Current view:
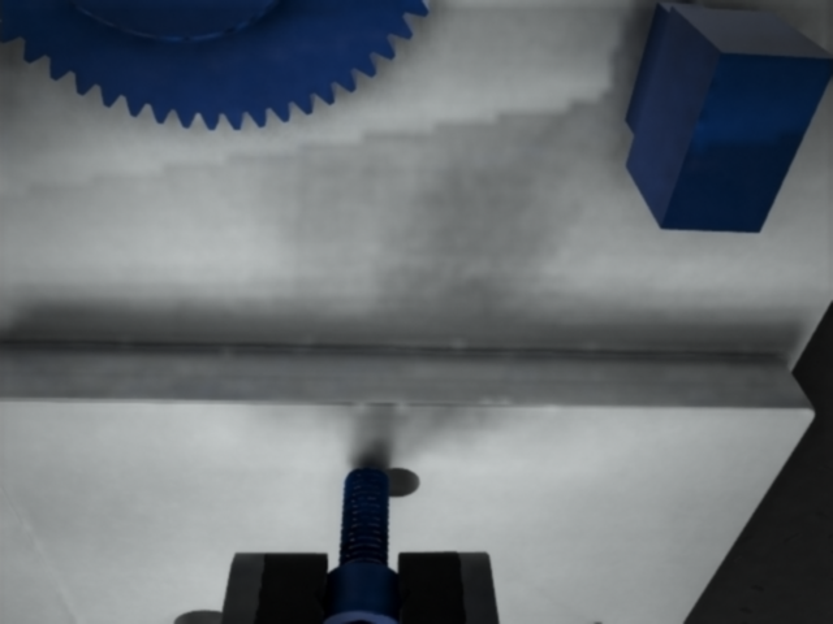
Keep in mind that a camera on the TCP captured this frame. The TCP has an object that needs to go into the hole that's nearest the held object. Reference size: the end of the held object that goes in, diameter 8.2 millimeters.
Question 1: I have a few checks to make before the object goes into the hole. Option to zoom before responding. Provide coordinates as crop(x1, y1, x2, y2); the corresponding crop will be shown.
crop(230, 364, 490, 624)
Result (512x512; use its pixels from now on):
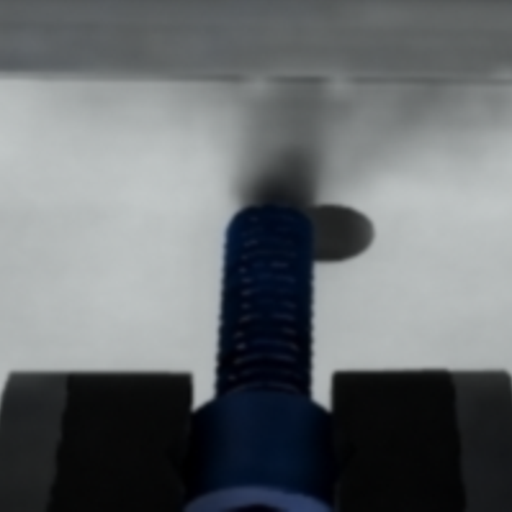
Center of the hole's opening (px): (327, 234)
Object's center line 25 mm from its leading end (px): (259, 484)
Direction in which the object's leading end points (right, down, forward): [-0.02, -0.63, 0.77]
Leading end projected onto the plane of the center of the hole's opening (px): (270, 206)

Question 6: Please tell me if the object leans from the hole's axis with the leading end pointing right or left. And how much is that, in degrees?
0 degrees

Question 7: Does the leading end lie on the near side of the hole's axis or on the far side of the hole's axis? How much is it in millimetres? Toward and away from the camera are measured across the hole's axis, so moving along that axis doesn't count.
Near side, 5 mm

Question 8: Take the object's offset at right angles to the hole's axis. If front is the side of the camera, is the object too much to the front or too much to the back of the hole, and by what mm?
Too much to the front, 5 mm.
